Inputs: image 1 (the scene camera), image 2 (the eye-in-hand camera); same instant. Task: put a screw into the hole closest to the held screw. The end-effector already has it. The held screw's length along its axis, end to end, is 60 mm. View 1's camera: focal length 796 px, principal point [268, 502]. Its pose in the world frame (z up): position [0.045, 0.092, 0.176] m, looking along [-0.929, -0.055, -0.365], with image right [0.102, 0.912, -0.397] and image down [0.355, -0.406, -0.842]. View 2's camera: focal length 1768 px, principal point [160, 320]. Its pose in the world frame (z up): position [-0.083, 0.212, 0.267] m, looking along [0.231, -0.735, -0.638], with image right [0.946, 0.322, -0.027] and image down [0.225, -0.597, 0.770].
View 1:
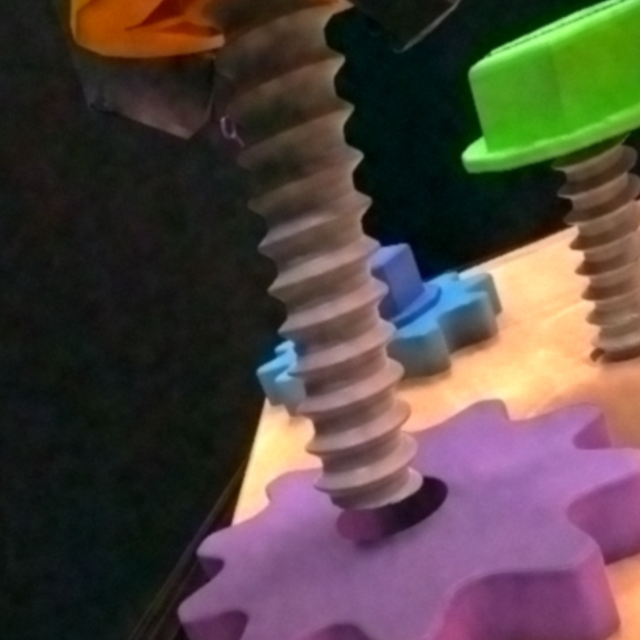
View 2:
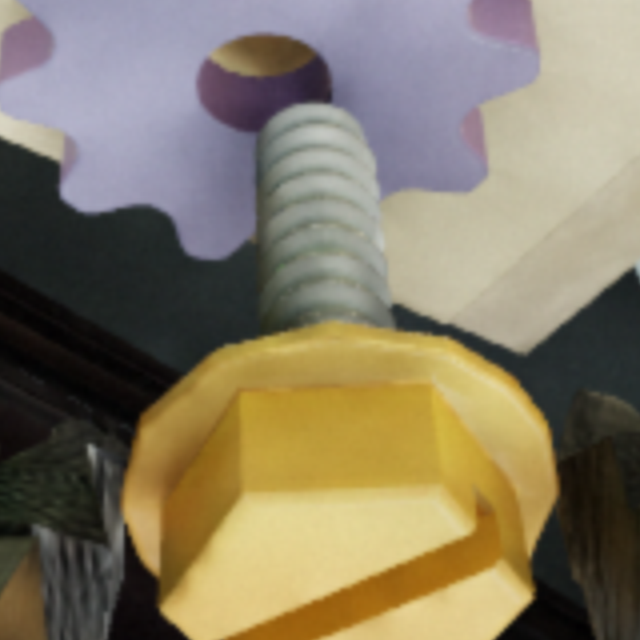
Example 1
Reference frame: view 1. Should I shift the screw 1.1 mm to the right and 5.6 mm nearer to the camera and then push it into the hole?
No. That move goes the wrong way. Swing the screw's tail end 9.7° to the left and 4.3° nearer to the camera, pivoting on its leading end. Shift the screw 1.1 mm to the right and 5.6 mm further from the camera. Then push it straight in.
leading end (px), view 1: [372, 491]
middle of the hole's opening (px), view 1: [389, 506]
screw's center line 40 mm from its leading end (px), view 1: [285, 79]
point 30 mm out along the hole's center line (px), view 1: [287, 254]
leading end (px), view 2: [310, 145]
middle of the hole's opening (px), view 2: [263, 86]
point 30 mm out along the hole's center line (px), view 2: [267, 318]
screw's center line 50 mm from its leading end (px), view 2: [334, 509]
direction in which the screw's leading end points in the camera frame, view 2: [0.03, -0.64, 0.77]
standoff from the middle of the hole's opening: 4.9 mm
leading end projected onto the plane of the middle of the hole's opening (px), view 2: [308, 110]
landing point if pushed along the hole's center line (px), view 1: [388, 530]
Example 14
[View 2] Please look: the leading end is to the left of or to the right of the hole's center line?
right
